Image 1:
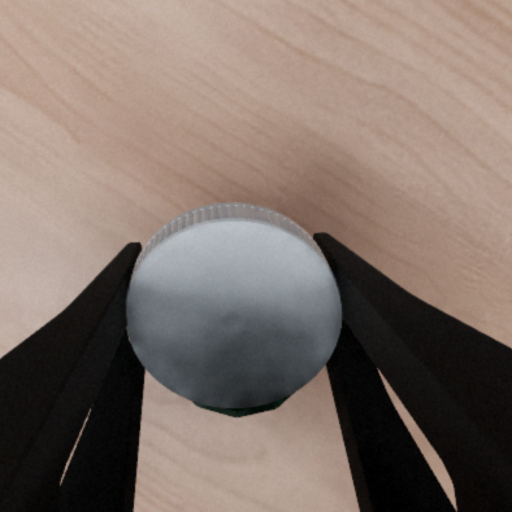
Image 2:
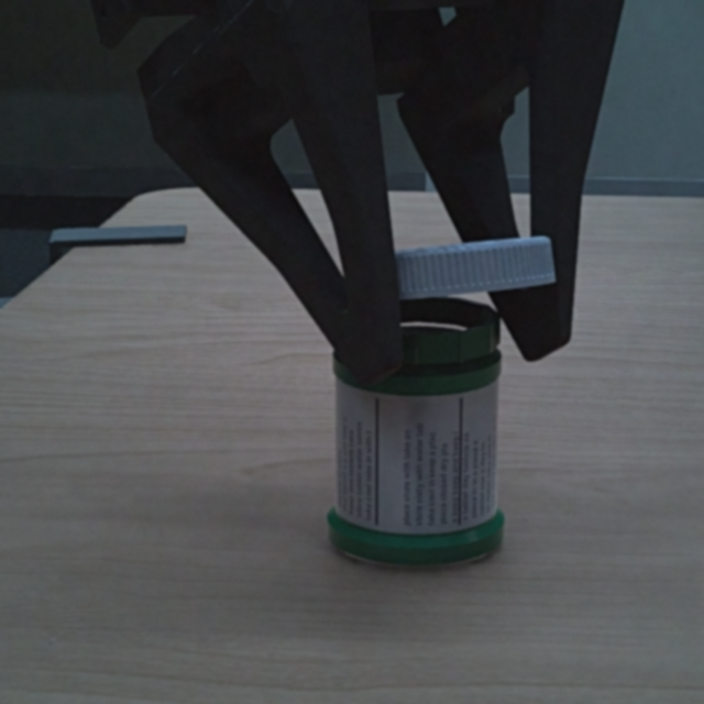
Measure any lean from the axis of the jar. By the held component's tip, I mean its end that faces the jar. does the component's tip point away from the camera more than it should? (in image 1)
no

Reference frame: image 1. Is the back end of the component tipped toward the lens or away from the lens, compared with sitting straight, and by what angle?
Away from the lens, 13°

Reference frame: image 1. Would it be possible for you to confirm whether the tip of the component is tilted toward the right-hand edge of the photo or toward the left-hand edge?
It is tilted toward the right-hand edge.

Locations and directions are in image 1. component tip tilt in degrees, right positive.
3

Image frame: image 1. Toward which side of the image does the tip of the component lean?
Right

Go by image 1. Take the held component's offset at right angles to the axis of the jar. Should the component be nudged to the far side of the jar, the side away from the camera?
Yes

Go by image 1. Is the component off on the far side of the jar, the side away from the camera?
No

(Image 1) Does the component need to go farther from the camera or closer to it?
Farther from the camera, by 12.8 mm.
